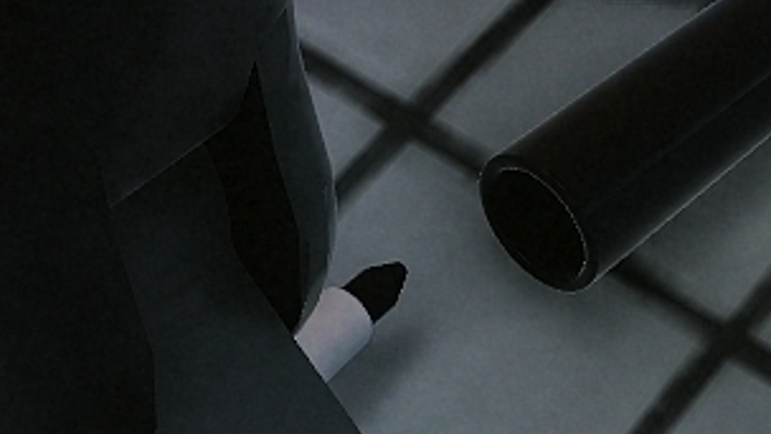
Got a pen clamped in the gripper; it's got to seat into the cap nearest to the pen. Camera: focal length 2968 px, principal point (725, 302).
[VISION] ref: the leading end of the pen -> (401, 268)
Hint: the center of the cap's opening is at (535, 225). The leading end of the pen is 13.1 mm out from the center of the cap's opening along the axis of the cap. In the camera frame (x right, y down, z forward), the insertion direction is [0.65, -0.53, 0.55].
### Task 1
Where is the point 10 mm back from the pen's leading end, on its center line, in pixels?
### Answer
(327, 331)
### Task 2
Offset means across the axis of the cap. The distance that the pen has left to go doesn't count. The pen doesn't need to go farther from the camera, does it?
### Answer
No, it doesn't.
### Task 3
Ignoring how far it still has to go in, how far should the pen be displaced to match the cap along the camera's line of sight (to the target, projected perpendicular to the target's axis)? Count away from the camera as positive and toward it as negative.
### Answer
-2 mm
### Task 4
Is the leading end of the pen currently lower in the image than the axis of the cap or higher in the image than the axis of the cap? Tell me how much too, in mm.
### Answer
higher, 4 mm
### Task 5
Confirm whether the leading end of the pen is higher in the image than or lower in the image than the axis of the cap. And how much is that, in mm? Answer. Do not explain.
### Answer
higher, 4 mm
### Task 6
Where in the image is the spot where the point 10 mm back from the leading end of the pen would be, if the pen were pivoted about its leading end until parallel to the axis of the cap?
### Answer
(321, 327)
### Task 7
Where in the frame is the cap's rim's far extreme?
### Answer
(508, 245)
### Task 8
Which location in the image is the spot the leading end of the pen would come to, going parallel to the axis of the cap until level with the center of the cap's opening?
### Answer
(499, 194)
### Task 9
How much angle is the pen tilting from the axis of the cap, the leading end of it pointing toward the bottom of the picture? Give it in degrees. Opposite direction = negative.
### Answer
-3
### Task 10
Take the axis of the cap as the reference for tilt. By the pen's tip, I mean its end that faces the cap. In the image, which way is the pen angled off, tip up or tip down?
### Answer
Tip up
